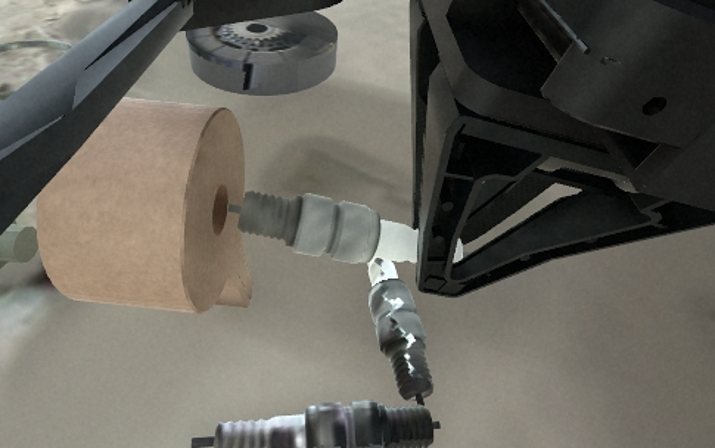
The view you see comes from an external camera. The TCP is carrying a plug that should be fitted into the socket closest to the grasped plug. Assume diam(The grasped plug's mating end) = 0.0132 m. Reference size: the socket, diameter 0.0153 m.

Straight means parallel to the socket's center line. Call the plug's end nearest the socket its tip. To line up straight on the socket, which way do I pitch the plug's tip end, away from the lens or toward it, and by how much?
Away from the lens, 12°
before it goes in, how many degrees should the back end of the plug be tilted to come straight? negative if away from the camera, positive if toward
+12°
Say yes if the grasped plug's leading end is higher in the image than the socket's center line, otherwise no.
yes
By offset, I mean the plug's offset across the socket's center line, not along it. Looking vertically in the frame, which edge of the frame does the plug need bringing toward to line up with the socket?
The bottom edge
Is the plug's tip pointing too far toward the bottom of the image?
No
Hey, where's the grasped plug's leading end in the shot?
(227, 207)
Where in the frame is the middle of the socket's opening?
(220, 209)
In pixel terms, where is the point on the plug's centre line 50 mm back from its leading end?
(385, 240)
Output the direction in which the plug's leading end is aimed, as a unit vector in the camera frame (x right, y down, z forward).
[-0.96, -0.21, -0.18]
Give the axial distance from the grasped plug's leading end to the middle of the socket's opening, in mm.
1 mm
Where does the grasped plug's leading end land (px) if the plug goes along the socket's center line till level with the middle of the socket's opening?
(223, 206)
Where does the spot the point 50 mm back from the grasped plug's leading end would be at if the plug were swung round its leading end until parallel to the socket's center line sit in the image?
(395, 224)
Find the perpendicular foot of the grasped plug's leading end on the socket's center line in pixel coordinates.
(224, 210)
